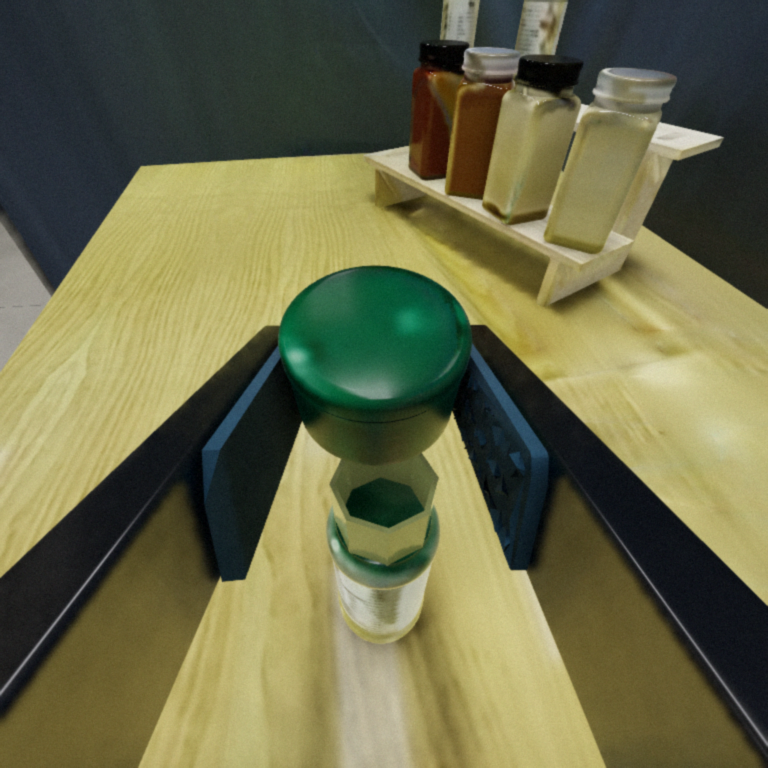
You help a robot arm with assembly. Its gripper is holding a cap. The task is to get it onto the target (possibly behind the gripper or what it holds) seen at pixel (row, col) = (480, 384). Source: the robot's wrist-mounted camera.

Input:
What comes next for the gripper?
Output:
Swing the cap's tail end 9° to the far side, pivoting on its leading end. Shift the cap 2.4 mm right and 5.3 mm to the near side. Then guide it straight on.
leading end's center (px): [375, 395]
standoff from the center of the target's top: 27.1 mm
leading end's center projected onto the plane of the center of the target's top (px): [376, 463]
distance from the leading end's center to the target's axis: 5.9 mm
